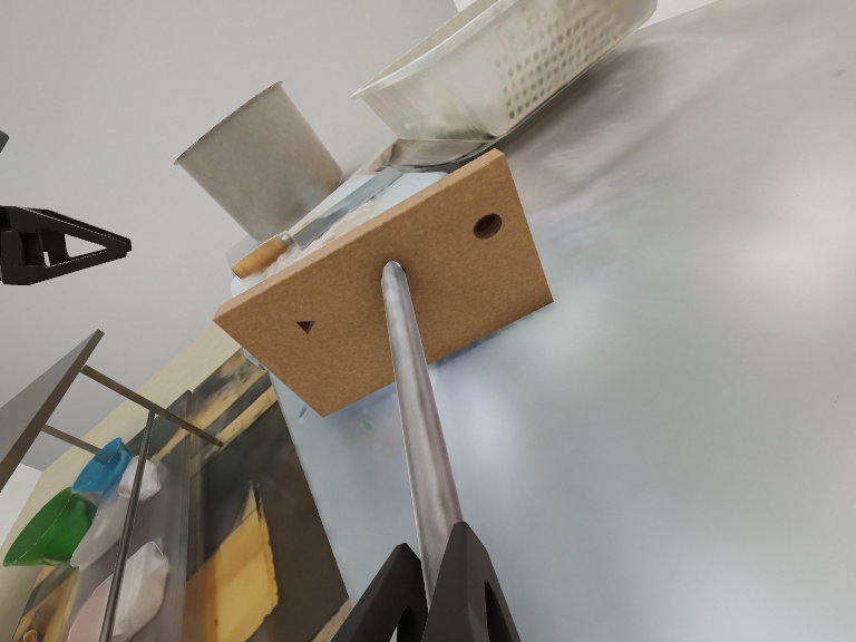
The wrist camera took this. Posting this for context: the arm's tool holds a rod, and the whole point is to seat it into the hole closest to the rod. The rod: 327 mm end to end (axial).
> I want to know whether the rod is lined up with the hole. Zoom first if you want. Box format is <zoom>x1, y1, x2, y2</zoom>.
<zoom>340, 220, 460, 340</zoom>
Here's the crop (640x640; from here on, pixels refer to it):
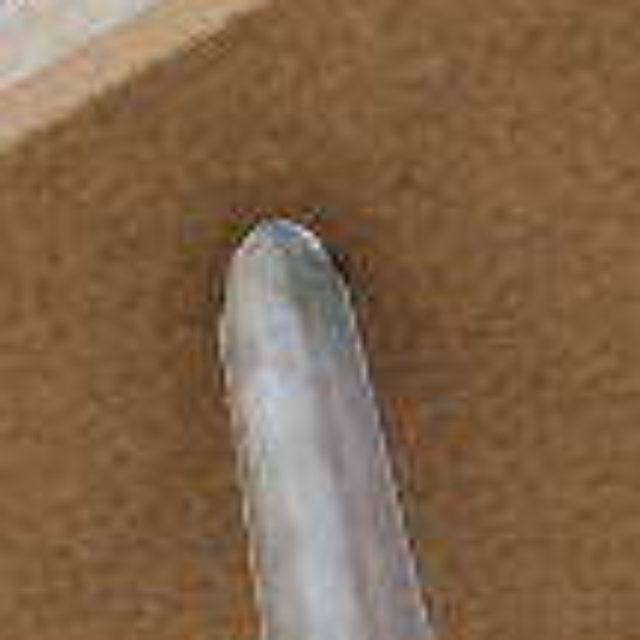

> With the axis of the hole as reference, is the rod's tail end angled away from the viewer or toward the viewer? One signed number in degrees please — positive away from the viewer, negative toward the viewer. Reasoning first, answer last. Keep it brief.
Leading end at (270, 238)
50 mm back along its center line: (333, 556)
If it were straight, that would be at (322, 480)
The difference has a component of 81.3 px away from the viewer
At about 9.14 px/mm, that's 81.3 / 9.14 = 8.9 mm
Its tail end leans asin(8.9 / 50) = 10° that way, so its leading end points toward the viewer
Answer: 10

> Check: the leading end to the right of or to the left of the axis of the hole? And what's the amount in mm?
Left, 0.1 mm

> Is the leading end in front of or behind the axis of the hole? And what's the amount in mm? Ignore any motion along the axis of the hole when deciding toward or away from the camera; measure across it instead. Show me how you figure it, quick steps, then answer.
Leading end at (270, 238), hole at (286, 311)
Gap along the axis ≈ 2.1 mm
Pushed straight in, it lands at (268, 229)
Its miss has a component of 83.6 px toward the viewer
Scale that way ≈ 8.03 px/mm
Offset = 83.6 / 8.03 = 10.4 mm
Answer: In front, 10.4 mm

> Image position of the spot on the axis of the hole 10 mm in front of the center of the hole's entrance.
(295, 353)

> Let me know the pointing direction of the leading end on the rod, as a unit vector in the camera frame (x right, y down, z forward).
[-0.19, -0.69, 0.69]

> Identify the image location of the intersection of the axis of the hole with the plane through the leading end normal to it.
(288, 320)
